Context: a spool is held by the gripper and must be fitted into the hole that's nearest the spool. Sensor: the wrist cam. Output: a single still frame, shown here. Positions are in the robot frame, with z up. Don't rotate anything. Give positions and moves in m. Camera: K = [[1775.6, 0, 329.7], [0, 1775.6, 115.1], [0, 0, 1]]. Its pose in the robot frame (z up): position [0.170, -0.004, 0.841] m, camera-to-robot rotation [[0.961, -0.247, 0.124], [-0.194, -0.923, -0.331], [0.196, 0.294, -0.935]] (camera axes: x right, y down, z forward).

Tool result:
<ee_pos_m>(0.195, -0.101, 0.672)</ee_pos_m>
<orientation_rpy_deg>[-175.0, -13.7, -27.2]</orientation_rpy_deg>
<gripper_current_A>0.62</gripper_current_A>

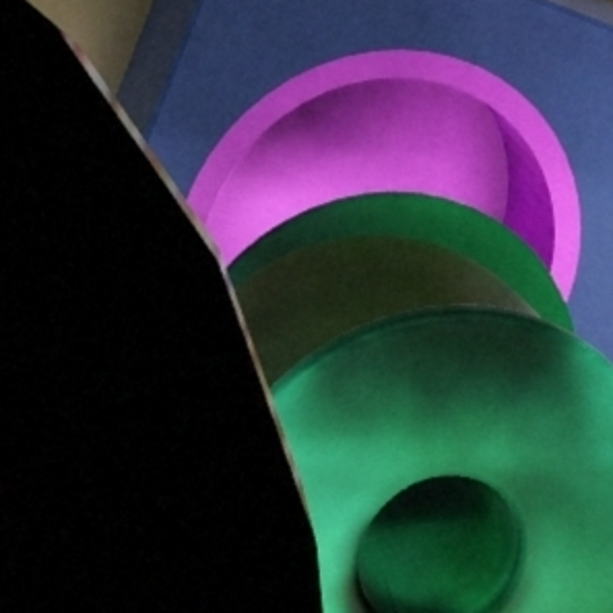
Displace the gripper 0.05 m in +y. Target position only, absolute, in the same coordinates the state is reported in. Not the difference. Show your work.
Now at (0.195, -0.101, 0.672)
Move by (0.000, 0.050, 0.000)
x: 0.195 + 0.000 = 0.195
y: -0.101 + 0.050 = -0.051
z: 0.672 + 0.000 = 0.672
So: (0.195, -0.051, 0.672)
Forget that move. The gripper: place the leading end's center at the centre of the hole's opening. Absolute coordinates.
(0.204, -0.101, 0.636)
